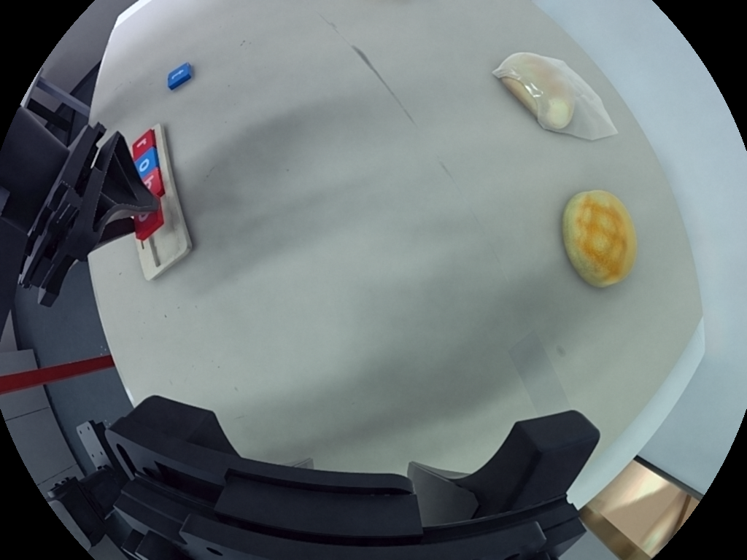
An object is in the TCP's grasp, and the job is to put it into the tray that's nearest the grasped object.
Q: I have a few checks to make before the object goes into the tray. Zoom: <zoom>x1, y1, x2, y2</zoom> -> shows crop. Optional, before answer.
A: <zoom>100, 150, 250, 300</zoom>
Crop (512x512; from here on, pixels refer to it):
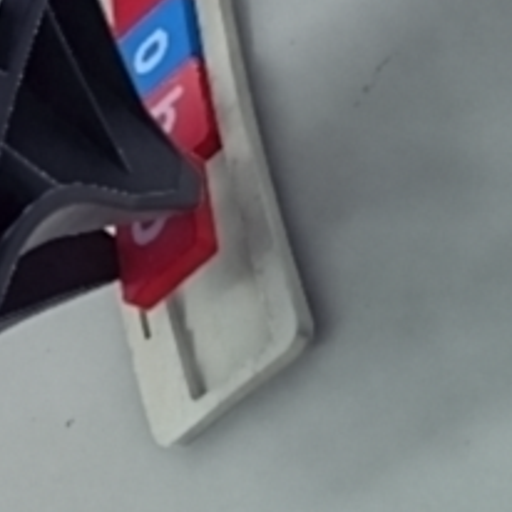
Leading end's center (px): (174, 235)
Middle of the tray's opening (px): (202, 263)
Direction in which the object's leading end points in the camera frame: [0.02, 0.12, 0.99]
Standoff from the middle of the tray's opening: 12.1 mm
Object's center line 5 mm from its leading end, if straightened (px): (162, 230)
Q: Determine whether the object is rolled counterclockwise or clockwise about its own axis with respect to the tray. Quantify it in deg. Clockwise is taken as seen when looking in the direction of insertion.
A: 1° clockwise
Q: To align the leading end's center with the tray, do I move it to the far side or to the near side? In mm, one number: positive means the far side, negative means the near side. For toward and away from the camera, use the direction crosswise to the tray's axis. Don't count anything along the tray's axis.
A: -2.4
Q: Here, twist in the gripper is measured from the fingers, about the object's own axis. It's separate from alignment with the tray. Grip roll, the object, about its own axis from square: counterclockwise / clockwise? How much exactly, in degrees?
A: 1° clockwise
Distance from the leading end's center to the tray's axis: 5.1 mm
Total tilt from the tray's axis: 4°
